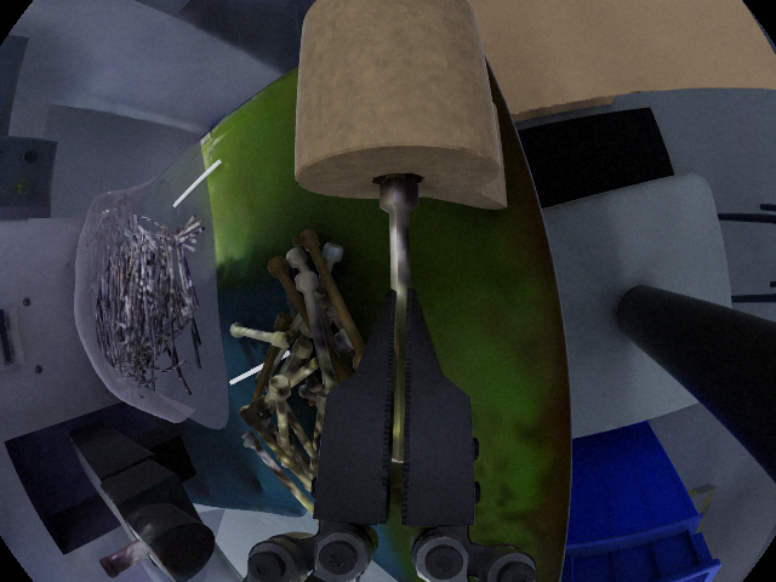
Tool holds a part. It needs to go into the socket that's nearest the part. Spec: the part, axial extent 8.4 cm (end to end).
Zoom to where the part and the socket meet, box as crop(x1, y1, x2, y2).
crop(300, 120, 500, 320)
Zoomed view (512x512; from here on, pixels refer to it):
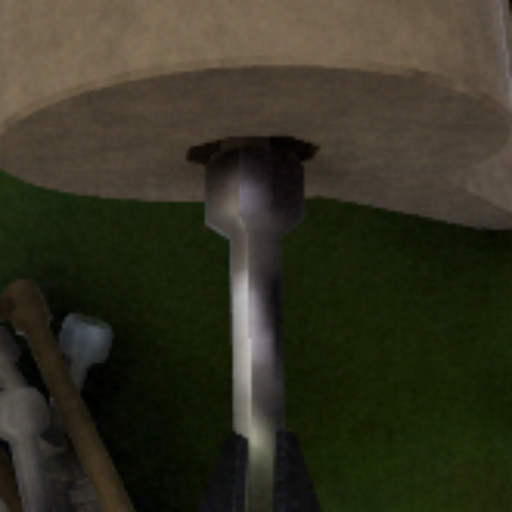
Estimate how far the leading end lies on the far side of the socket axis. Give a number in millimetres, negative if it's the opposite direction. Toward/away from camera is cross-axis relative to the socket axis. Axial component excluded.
0
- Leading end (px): (252, 157)
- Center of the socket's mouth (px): (252, 153)
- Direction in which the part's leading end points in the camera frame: [-0.02, -1.00, -0.09]
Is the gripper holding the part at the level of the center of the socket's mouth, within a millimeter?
Yes
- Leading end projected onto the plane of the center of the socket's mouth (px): (252, 154)
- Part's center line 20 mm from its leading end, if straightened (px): (260, 340)
